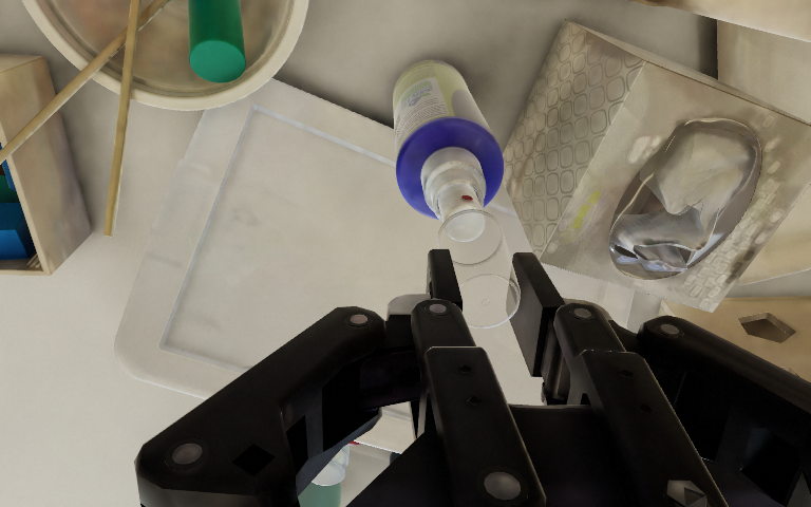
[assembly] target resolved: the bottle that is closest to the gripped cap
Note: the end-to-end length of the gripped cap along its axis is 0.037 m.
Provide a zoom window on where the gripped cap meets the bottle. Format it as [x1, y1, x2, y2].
[370, 170, 560, 360]
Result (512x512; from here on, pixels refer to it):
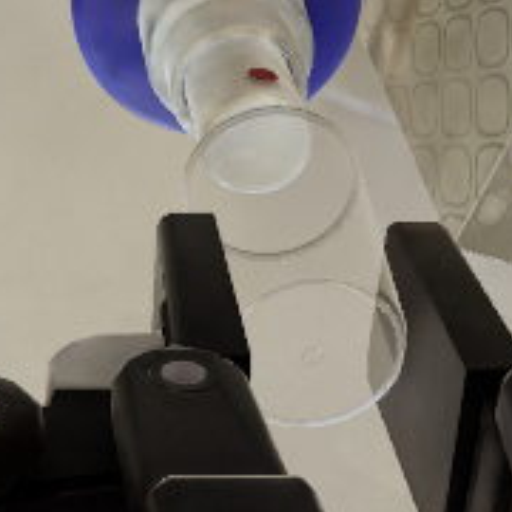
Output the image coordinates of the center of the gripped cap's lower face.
(270, 184)
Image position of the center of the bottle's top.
(257, 146)
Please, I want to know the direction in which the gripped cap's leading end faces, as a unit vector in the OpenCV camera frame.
[-0.02, -0.53, 0.85]
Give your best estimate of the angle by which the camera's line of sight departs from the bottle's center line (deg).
28°
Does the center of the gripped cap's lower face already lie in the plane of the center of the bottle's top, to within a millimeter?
No
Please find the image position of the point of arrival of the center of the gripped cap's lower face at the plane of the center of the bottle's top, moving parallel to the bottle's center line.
(253, 123)
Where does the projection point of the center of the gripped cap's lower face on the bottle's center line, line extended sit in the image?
(275, 209)
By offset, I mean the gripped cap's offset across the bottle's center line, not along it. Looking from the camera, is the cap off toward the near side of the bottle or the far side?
Near side
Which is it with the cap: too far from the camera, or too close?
Too close to the camera, 4 mm.
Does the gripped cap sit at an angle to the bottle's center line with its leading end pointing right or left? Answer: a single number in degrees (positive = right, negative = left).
1
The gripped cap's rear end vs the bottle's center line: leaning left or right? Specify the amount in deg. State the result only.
Left, 1°
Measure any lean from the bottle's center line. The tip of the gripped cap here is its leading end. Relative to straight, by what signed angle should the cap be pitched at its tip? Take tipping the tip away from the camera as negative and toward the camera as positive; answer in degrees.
-2°
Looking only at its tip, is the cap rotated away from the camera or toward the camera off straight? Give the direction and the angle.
Toward the camera, 2°
